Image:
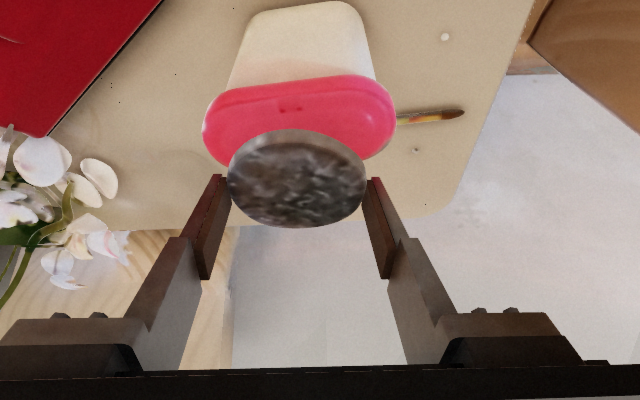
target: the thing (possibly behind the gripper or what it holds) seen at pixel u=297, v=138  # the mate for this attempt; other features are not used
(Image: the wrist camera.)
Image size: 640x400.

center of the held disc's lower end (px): (296, 180)
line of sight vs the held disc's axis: 52.6°
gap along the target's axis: 30 mm
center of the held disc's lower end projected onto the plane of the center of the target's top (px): (298, 138)
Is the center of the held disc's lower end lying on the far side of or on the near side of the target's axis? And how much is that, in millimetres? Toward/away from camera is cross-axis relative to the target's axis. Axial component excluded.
0 mm
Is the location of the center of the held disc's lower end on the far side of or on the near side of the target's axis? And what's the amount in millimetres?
0 mm
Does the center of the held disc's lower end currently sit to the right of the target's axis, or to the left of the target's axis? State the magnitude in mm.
0 mm
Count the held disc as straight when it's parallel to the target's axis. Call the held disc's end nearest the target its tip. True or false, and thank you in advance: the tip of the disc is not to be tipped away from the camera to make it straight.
False
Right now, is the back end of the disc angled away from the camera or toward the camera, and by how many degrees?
Away from the camera, 4.7 degrees
